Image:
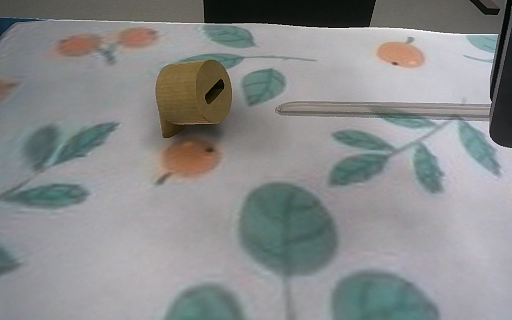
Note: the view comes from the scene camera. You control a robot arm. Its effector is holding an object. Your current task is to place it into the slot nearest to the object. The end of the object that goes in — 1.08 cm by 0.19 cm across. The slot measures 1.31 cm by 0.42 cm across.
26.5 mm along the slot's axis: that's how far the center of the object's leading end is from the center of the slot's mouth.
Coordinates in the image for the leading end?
(276, 108)
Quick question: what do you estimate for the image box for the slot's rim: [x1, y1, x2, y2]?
[205, 78, 224, 104]
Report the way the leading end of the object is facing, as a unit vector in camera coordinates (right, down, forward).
[-0.89, -0.09, 0.44]
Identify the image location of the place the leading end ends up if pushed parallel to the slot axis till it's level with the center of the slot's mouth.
(207, 110)
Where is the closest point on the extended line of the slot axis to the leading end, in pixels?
(283, 86)
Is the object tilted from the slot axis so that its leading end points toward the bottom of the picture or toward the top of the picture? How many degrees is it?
4.2° up
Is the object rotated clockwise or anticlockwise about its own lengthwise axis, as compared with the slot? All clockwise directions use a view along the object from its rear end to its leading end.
Clockwise
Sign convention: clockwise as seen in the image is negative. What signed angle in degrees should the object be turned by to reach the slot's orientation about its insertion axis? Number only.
14.2
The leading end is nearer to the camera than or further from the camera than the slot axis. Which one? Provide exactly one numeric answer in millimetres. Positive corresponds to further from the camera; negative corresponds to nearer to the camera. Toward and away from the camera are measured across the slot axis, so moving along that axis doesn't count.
-5
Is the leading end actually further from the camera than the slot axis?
No
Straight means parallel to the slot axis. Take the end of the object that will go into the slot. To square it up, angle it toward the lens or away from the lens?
Away from the lens
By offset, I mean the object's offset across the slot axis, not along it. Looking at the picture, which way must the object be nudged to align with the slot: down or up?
Up
